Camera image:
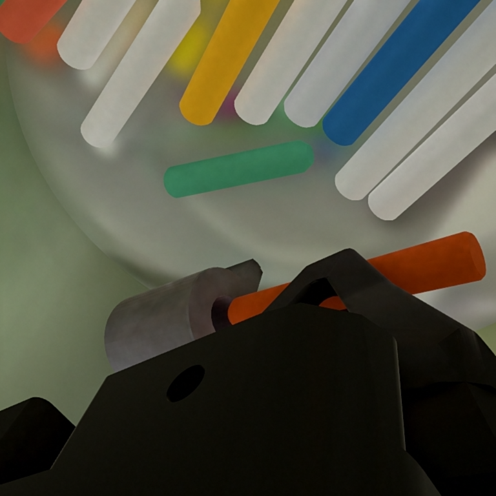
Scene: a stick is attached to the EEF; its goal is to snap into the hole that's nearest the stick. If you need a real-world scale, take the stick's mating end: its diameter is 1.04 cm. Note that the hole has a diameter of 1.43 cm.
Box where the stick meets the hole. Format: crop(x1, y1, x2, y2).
crop(190, 270, 290, 370)
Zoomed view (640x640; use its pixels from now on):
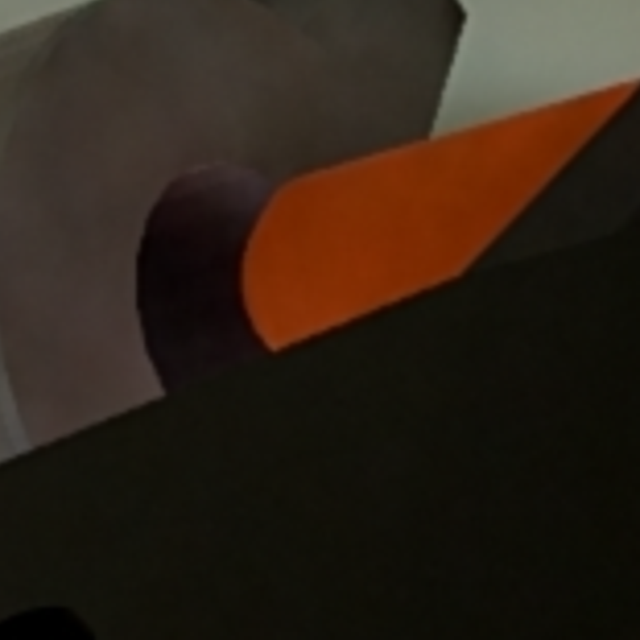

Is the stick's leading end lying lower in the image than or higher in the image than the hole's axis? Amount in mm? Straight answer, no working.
0.3 mm higher

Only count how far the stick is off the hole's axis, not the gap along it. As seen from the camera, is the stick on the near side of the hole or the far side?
far

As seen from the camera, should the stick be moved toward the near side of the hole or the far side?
near
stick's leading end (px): (290, 289)
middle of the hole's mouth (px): (242, 309)
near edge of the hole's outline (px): (141, 337)
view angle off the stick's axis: 48.5 degrees
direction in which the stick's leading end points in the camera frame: [-0.74, 0.27, 0.61]
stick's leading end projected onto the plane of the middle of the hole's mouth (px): (270, 295)
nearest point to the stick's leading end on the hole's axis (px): (262, 304)
